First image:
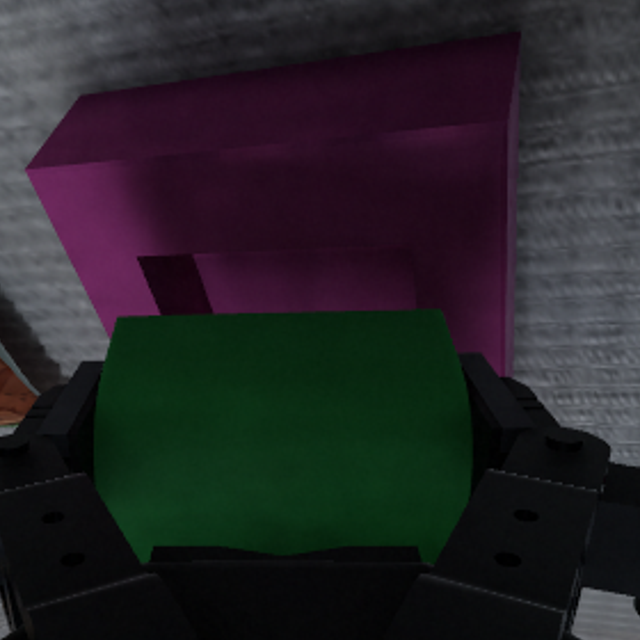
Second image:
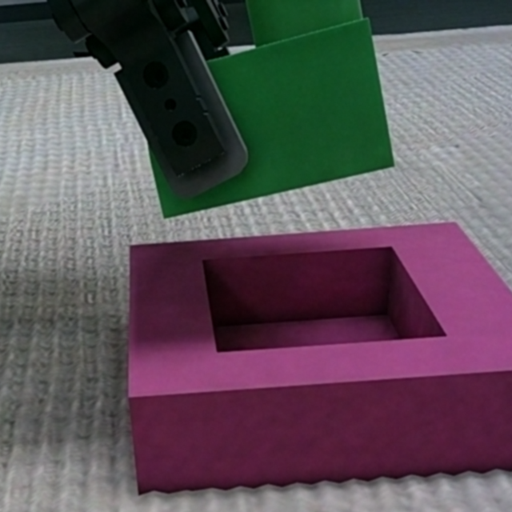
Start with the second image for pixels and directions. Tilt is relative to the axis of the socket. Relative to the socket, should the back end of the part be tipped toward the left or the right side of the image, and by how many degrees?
Toward the right side, 12 degrees
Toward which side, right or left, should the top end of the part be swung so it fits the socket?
right
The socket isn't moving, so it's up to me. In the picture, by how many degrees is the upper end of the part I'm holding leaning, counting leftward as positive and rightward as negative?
12°
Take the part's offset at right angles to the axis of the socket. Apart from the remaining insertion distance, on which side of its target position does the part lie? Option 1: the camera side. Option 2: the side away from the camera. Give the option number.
2
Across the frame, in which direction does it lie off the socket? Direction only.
left
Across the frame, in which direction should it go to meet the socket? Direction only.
right
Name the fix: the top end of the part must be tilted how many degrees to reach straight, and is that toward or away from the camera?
16 degrees toward the camera
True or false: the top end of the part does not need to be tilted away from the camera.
True
